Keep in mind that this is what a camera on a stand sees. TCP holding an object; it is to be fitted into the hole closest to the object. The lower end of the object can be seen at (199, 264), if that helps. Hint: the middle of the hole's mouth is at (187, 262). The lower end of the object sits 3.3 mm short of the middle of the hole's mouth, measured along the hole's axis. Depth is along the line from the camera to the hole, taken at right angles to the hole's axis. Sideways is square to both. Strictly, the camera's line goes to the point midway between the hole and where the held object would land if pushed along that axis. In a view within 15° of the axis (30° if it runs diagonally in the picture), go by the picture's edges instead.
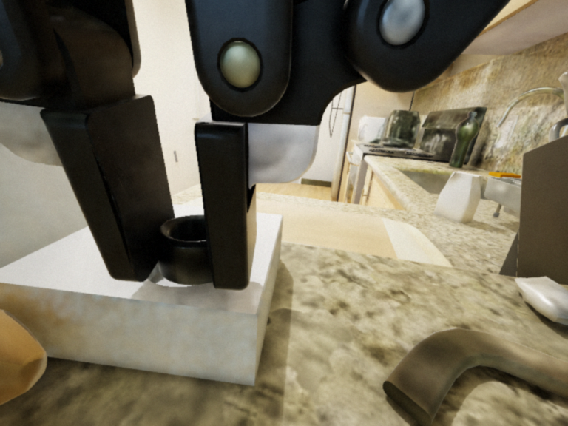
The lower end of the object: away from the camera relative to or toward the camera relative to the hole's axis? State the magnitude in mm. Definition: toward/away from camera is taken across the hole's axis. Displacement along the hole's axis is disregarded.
toward, 7.0 mm

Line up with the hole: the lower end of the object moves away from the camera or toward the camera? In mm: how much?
away, 7.0 mm

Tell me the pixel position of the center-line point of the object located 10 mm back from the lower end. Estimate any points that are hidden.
(197, 232)

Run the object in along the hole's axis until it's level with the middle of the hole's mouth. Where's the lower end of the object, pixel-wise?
(199, 274)

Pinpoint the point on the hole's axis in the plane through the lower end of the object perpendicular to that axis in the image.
(187, 253)
